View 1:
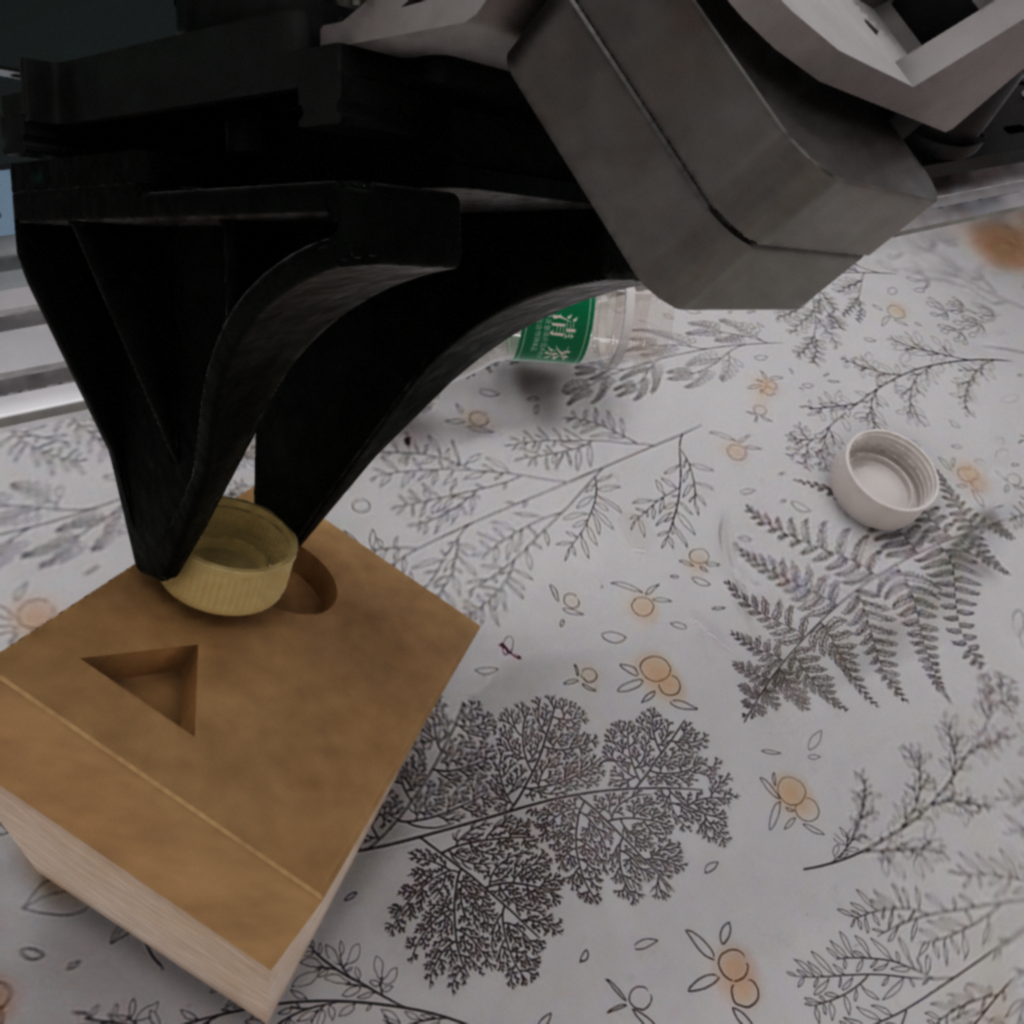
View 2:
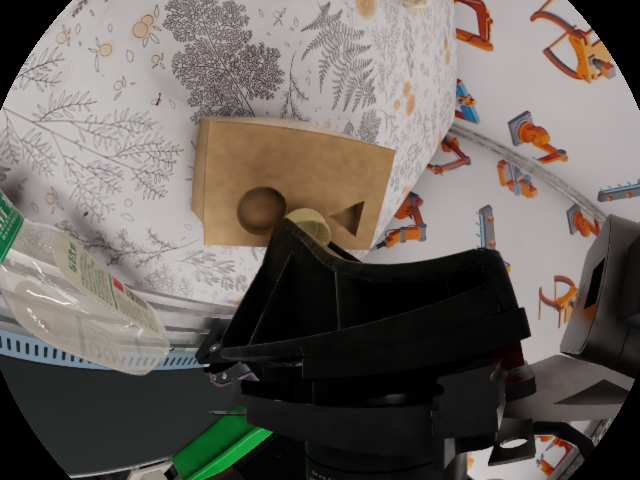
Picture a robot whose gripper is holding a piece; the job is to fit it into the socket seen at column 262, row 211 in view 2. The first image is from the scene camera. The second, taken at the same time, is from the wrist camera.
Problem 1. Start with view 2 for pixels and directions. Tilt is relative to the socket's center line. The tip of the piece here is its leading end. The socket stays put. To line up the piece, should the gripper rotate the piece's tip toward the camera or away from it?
Rotate the tip 12° away from the camera.
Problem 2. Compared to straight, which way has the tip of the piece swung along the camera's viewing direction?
Toward the camera
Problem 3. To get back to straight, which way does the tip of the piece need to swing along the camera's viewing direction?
Away from the camera
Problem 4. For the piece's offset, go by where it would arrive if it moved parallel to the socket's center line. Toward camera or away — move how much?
17 mm toward the camera.
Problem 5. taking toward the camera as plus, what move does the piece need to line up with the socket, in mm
+17 mm
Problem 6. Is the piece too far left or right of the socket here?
right
